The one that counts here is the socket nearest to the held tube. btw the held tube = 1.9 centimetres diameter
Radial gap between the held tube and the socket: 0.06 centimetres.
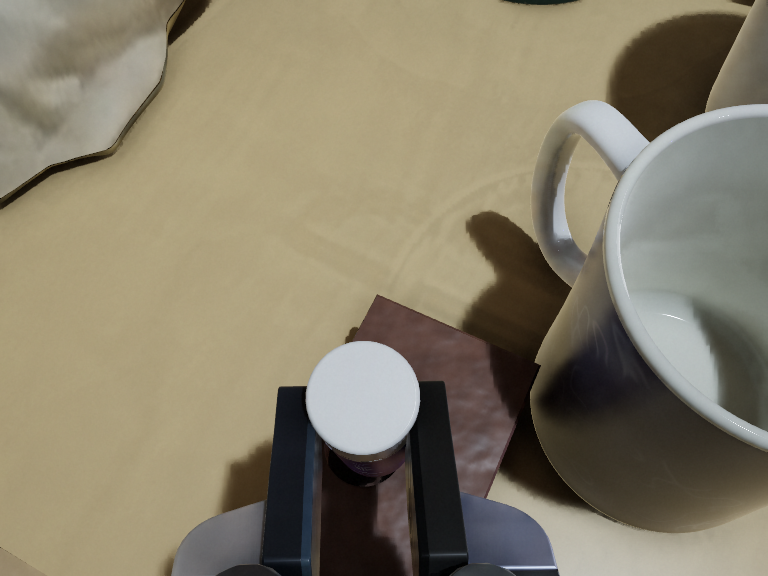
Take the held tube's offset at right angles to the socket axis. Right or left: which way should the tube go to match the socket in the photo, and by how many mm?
Left, 2.6 mm
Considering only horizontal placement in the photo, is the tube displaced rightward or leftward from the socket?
It's displaced rightward.
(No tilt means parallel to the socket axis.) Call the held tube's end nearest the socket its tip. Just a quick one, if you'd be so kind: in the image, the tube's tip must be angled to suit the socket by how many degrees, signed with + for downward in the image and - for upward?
+9°
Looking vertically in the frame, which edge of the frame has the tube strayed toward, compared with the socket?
The top edge
